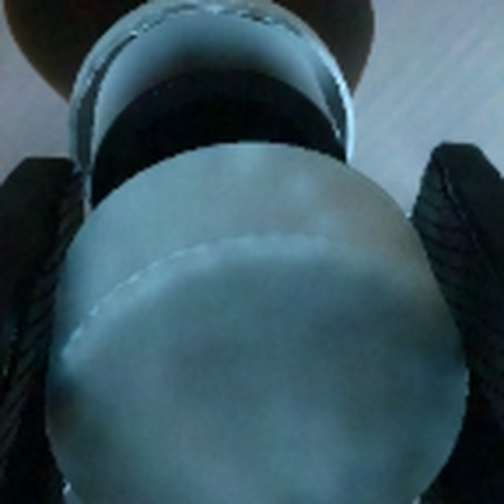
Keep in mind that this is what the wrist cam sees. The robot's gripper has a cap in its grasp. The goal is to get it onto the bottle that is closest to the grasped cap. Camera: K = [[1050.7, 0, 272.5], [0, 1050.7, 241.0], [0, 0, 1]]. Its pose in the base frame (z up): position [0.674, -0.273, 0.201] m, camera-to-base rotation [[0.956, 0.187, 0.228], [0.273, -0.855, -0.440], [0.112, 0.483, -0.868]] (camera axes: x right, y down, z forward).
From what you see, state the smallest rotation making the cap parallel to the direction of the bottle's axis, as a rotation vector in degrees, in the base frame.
[-1, 1, 0]

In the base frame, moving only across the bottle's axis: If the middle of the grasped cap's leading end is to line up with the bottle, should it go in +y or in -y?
+y

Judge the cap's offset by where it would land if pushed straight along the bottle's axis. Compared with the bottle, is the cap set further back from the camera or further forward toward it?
Further back

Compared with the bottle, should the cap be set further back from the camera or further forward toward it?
Further forward

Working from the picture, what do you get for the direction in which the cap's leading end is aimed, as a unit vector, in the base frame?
[0.01, 0.01, -1.00]

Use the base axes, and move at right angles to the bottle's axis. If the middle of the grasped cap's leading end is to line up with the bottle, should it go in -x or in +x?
-x

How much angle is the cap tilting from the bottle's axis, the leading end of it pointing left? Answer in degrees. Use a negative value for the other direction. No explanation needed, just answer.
-1
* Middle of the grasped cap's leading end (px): x=246, y=313
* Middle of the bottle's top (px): x=221, y=194
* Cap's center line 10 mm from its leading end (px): x=256, y=388
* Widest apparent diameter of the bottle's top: 261 px
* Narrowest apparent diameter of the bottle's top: 232 px
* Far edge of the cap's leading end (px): x=268, y=455
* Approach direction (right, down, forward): [-0.11, -0.48, 0.87]
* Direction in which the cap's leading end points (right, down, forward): [-0.10, -0.49, 0.87]
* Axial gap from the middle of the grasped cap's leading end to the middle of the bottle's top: 0.0172 m
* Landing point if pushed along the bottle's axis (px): x=229, y=215
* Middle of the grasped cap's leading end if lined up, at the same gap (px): x=236, y=290
